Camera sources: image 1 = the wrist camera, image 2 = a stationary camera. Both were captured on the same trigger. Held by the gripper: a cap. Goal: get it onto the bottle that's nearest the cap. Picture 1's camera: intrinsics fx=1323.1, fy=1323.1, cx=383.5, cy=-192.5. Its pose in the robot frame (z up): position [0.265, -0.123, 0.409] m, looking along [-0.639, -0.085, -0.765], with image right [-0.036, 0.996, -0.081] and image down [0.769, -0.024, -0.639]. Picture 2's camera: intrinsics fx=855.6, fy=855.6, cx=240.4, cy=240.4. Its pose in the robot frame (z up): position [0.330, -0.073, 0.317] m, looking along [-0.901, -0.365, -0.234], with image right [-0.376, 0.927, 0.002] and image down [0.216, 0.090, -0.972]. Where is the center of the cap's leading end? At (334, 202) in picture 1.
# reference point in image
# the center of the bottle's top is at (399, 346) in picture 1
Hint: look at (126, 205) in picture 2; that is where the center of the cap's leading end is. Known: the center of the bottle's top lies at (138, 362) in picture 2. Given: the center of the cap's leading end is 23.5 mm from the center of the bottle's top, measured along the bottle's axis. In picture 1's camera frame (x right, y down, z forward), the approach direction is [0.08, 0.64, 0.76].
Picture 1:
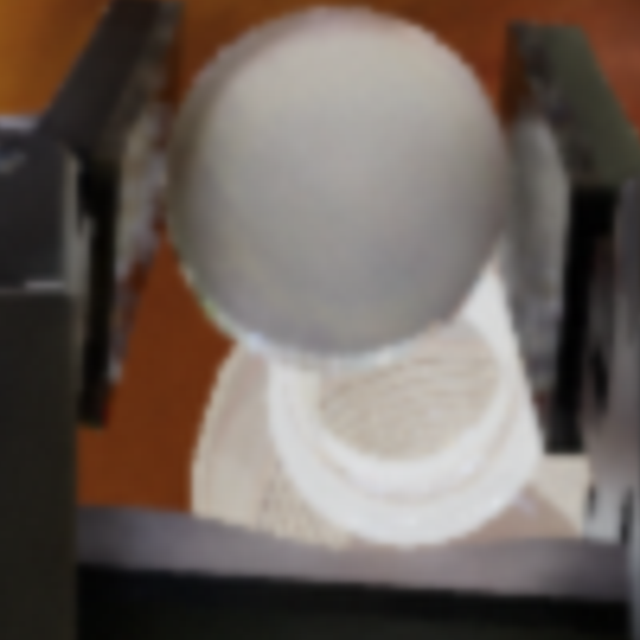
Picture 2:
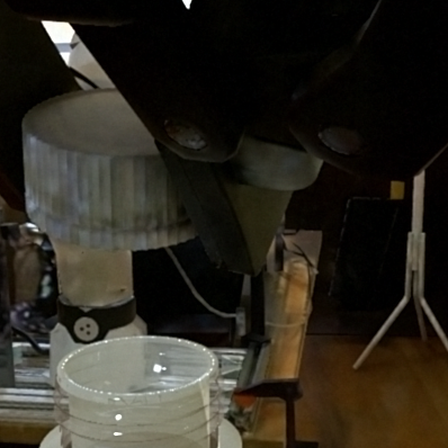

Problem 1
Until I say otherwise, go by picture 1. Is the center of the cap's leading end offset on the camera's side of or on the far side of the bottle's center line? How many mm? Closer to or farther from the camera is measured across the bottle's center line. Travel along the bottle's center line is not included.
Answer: far side, 6.7 mm

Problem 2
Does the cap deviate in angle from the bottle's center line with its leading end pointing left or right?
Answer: left

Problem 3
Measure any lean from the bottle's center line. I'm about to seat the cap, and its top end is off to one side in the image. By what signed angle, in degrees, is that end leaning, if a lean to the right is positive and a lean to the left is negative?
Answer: 4°

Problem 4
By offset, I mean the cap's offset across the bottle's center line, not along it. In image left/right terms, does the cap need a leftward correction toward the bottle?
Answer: No

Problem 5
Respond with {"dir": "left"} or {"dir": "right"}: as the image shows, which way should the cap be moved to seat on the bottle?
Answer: {"dir": "right"}

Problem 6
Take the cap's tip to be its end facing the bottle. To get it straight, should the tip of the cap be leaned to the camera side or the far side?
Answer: Lean it 15° to the camera side.

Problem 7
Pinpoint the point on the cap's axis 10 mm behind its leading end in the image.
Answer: (336, 181)

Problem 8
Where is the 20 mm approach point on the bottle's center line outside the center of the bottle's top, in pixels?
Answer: (384, 275)

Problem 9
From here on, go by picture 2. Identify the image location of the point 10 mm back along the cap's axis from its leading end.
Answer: (124, 146)

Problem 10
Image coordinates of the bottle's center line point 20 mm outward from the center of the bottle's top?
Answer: (135, 237)

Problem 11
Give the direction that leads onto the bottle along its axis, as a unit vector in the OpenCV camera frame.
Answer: [0.00, 0.97, 0.23]

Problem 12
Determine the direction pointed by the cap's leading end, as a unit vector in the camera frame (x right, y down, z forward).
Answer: [-0.05, 0.88, 0.48]

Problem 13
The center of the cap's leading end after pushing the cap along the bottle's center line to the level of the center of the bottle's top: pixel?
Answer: (130, 347)

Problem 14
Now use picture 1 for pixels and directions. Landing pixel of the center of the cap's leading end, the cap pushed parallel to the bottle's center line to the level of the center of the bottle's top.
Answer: (358, 292)
